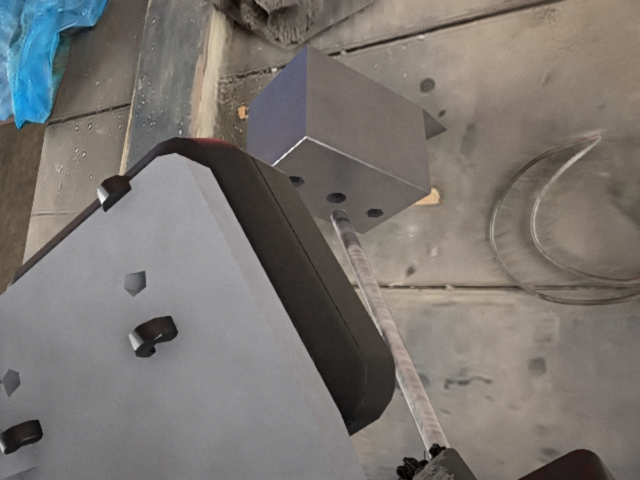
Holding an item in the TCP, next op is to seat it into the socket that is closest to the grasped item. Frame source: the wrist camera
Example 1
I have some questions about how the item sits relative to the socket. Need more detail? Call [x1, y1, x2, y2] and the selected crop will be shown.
[280, 140, 390, 250]
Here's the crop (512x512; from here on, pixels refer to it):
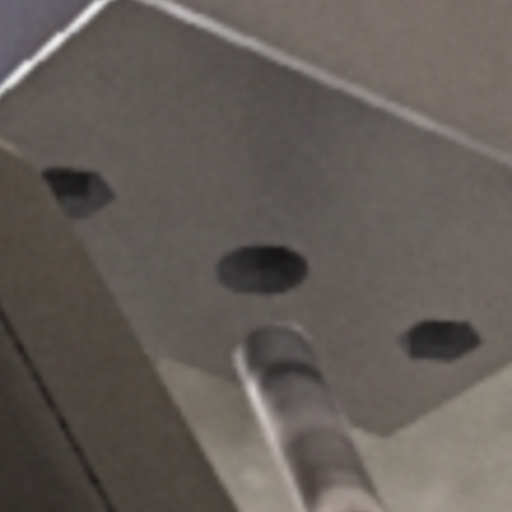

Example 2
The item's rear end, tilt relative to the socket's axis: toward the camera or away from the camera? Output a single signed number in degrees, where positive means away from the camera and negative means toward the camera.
-18

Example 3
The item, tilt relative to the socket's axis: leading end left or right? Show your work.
Leading end at (272,352)
10 mm back along its center line: (304,427)
If it were straight, that would be at (274,453)
The difference has a component of 30.5 px right
At about 11.83 px/mm, that's 30.5 / 11.83 = 2.6 mm
Its rear end leans asin(2.6 / 10) = 15° that way, so its leading end points left
Final answer: Left
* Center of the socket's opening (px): (261,270)
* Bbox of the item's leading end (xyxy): [235, 322, 308, 381]
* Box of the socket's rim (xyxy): [214, 245, 308, 294]
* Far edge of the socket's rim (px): (262,295)
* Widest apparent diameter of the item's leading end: 78 px
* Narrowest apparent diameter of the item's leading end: 55 px
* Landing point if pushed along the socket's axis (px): (270,287)
